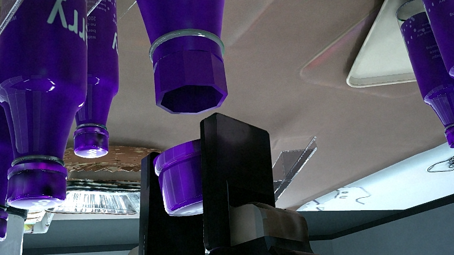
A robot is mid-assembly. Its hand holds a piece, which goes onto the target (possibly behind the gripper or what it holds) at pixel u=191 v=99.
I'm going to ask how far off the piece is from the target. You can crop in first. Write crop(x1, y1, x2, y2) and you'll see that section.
crop(140, 70, 270, 200)
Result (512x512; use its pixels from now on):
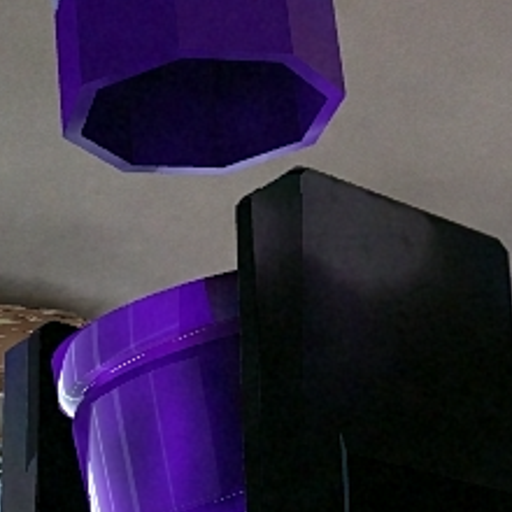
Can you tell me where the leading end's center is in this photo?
[228, 325]
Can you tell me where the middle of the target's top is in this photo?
[203, 116]
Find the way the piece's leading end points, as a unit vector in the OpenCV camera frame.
[-0.25, -0.92, 0.30]
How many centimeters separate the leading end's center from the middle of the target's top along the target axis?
1.81 cm
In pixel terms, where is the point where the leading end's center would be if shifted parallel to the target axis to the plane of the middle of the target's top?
[208, 128]
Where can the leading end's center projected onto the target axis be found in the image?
[223, 316]
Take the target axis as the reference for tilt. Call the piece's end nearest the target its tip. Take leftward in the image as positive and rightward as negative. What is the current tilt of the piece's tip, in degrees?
8°
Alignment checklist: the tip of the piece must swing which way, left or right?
right
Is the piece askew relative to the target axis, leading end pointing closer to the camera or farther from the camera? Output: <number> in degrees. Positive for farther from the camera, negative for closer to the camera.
-4
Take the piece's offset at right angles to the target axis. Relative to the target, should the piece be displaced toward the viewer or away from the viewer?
Toward the viewer
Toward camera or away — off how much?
2.2 mm away from the camera.
